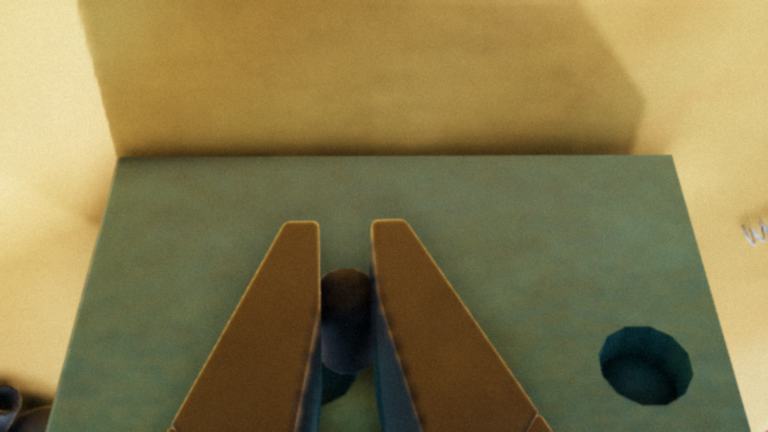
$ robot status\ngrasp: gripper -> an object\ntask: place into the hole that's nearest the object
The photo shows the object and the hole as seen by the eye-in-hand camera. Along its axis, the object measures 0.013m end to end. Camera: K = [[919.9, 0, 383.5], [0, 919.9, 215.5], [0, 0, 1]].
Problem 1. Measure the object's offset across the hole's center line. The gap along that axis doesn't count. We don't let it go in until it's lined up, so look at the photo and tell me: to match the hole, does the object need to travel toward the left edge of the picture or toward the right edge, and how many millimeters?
Toward the left edge, 5.0 mm
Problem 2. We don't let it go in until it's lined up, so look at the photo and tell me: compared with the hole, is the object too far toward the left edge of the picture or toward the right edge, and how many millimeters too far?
Toward the right edge, 5.0 mm
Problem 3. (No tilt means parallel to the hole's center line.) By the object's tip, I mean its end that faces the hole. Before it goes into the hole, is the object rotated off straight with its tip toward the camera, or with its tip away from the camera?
It's rotated with its tip toward the camera.
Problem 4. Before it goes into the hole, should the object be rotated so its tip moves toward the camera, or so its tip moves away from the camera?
It should be rotated so its tip moves away from the camera.
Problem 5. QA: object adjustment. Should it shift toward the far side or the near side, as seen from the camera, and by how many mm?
Far side, 2.9 mm
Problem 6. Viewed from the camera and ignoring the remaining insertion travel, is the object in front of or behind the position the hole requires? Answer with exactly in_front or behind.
in_front
